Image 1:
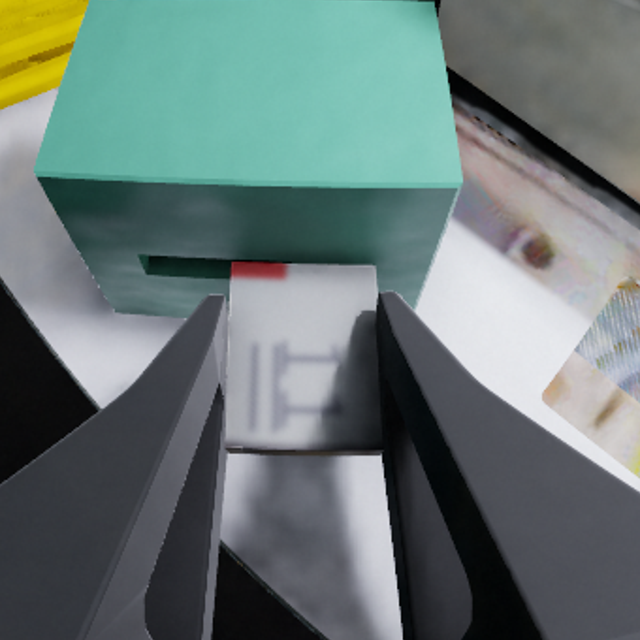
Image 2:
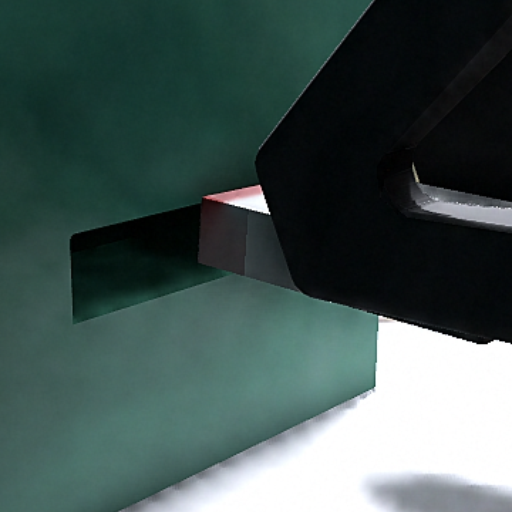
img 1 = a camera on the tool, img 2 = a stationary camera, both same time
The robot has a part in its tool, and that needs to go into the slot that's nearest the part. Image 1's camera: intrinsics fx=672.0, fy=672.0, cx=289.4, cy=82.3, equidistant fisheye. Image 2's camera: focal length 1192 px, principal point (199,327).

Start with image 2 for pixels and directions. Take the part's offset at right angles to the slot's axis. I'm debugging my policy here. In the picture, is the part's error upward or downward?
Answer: Upward
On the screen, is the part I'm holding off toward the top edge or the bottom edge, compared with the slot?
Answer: top
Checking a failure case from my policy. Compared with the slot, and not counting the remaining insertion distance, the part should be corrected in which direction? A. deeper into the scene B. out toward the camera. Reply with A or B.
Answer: B
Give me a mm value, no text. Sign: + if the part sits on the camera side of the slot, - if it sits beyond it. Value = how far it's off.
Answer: -14.7
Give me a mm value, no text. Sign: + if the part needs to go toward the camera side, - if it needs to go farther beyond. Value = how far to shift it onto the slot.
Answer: 14.7
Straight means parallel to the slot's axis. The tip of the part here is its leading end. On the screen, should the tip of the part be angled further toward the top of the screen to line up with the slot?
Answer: No
